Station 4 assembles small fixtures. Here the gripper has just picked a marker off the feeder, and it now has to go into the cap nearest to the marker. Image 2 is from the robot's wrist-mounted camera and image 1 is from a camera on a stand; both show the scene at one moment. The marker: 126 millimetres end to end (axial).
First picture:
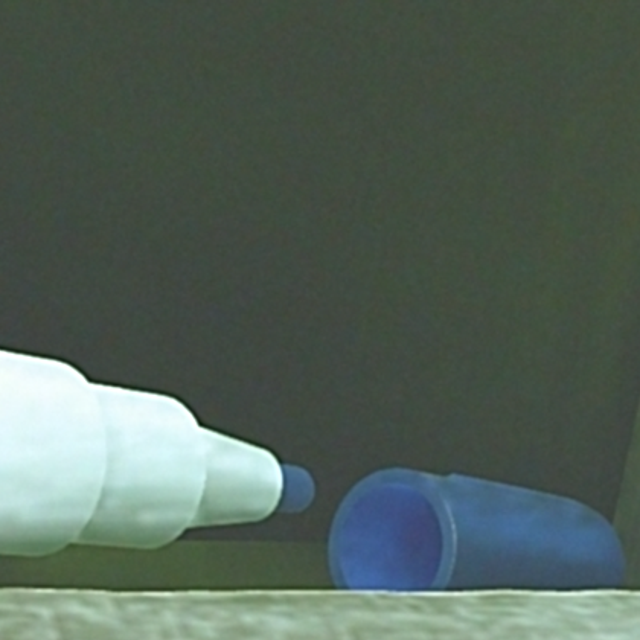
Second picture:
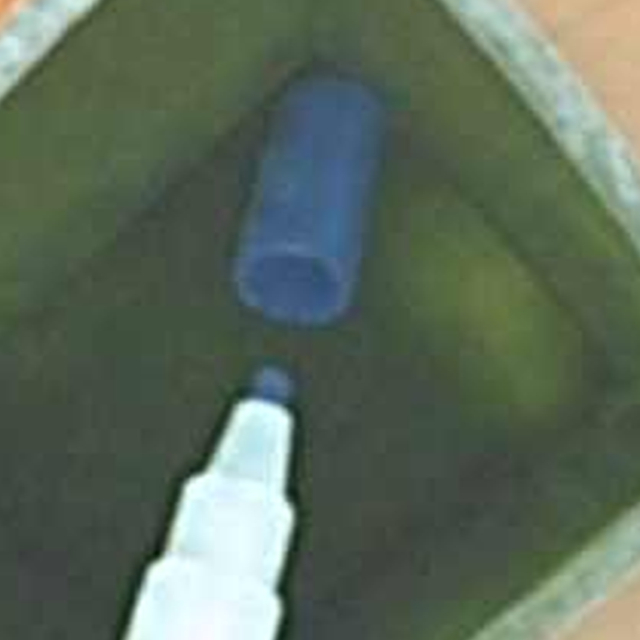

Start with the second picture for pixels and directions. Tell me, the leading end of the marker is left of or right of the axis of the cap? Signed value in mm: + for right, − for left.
0.6
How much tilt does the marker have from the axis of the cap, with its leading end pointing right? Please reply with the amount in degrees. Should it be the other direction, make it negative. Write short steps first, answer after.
Leading end at (274, 376)
30 mm back along its center line: (211, 599)
If it were straight, that would be at (220, 596)
The difference has a component of 8.4 px left
At about 9.42 px/mm, that's 8.4 / 9.42 = 0.9 mm
Its back end leans asin(0.9 / 30) = 2° that way, so its leading end points right
=> 2
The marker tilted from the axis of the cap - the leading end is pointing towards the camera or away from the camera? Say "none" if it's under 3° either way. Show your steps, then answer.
Leading end at (274, 376)
30 mm back along its center line: (211, 599)
If it were straight, that would be at (220, 596)
The difference has a component of 5.4 px away from the camera
At about 4.17 px/mm, that's 5.4 / 4.17 = 1.3 mm
Its back end leans asin(1.3 / 30) = 2° that way, so its leading end points towards the camera
=> none
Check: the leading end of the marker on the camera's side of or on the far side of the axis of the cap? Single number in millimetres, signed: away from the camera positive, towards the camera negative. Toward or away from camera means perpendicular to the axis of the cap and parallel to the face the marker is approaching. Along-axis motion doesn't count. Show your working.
The second picture: leading end at (274, 376), cap at (291, 285)
The first picture: leading end at (302, 490), cap at (390, 547)
Let g be the gap along the axis, d the offset away from the second picture's camera, and s the offset to the right in the second picture
s ≈ 0.6 mm
In the second picture it looks 10.9 mm out along the axis: 0.77 g + 0.64 d = 10.9
In the first picture it looks -3.9 mm across the axis (down is positive): 0.8 d + 0.6 s = -3.9
Solving: g = 18.6 mm, d = -5.3 mm
=> -5.3
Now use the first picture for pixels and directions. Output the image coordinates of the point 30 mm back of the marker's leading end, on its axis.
(32, 457)
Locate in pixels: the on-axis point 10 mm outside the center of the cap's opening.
(325, 539)
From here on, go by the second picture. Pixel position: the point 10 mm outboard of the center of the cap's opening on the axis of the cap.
(277, 345)
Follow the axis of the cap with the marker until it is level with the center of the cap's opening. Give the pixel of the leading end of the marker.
(302, 260)
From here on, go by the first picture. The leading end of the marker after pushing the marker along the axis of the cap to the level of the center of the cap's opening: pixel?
(425, 509)
